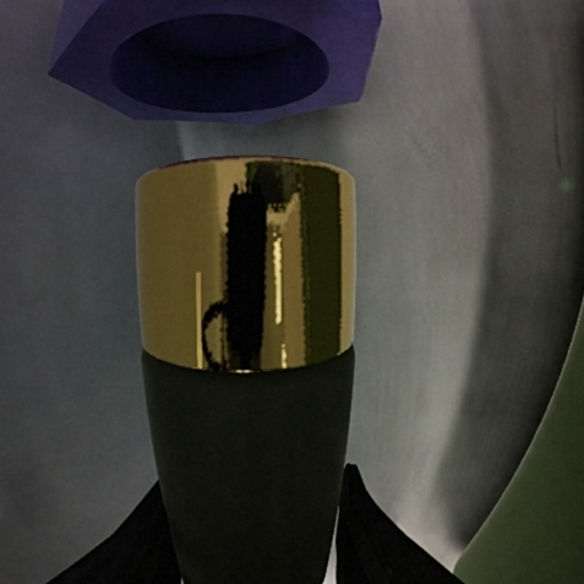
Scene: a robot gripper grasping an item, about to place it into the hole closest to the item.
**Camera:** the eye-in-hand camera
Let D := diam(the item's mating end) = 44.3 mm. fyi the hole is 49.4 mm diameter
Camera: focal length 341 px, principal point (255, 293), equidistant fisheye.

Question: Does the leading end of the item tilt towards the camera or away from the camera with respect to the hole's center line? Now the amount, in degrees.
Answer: Away, 1 degree

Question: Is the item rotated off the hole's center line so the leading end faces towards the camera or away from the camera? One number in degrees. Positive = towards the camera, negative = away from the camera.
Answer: -1

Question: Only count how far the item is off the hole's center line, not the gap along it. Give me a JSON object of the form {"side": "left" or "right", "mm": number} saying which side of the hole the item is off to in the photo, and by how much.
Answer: {"side": "right", "mm": 6}

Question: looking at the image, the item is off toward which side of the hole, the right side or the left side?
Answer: the right side

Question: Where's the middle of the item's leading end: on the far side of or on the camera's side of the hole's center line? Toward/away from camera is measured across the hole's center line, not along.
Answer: Camera's side

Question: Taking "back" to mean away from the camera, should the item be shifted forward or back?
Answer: back

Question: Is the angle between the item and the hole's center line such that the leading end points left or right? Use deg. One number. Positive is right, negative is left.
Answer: -1
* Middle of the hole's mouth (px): (218, 76)
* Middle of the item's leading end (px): (245, 180)
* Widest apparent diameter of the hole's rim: 221 px
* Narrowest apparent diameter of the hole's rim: 99 px
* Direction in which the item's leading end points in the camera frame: [-0.01, -0.99, -0.15]
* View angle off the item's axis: 79 degrees
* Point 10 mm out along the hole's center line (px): (217, 115)
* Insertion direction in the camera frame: [0.00, -0.99, -0.17]
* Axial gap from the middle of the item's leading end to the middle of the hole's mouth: 26 mm
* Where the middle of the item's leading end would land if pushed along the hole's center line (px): (245, 70)
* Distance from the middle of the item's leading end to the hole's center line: 7 mm
